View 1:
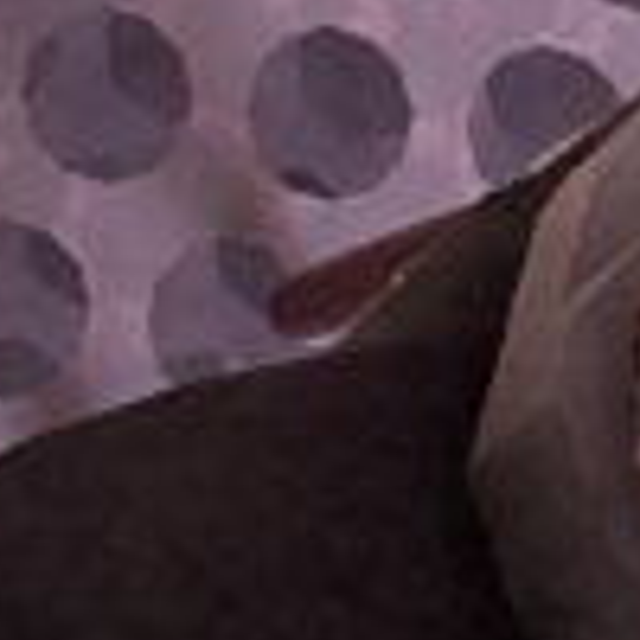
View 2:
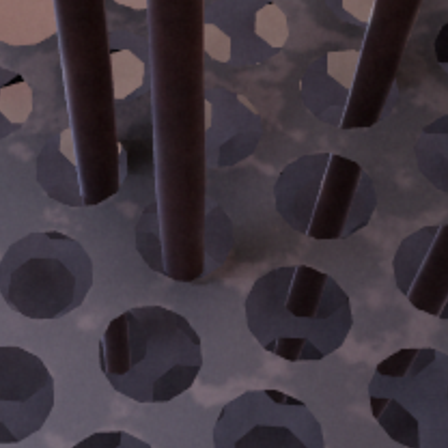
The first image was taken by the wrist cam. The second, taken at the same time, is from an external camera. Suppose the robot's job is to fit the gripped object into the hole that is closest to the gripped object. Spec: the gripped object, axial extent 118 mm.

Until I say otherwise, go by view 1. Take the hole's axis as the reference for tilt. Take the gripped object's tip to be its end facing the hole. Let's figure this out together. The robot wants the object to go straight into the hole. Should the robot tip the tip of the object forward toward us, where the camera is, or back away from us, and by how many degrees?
Back away from us, 2 degrees.
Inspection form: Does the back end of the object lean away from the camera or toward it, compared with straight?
The back end leans 2° away from the camera.
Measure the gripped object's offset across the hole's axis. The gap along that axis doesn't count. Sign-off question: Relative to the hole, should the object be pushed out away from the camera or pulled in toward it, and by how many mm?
In toward the camera, 3 mm
